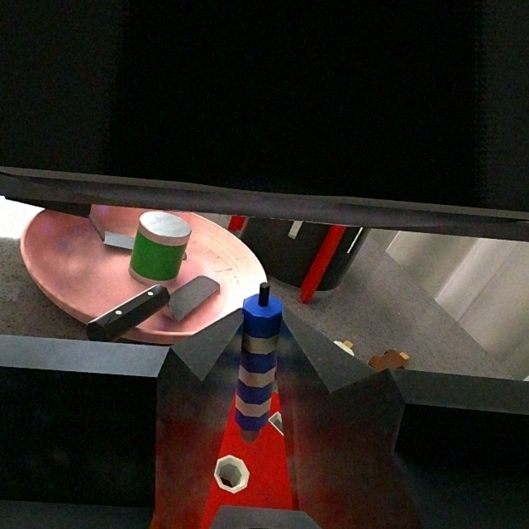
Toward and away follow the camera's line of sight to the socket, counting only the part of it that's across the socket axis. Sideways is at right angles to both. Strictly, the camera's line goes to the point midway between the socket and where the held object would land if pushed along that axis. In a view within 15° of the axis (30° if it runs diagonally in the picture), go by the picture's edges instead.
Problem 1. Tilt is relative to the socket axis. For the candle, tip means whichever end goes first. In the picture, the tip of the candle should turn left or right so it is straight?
left

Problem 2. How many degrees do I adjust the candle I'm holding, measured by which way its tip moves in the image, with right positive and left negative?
-15°

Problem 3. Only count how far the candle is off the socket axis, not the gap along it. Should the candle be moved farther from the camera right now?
No

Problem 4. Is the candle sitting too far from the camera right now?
Yes
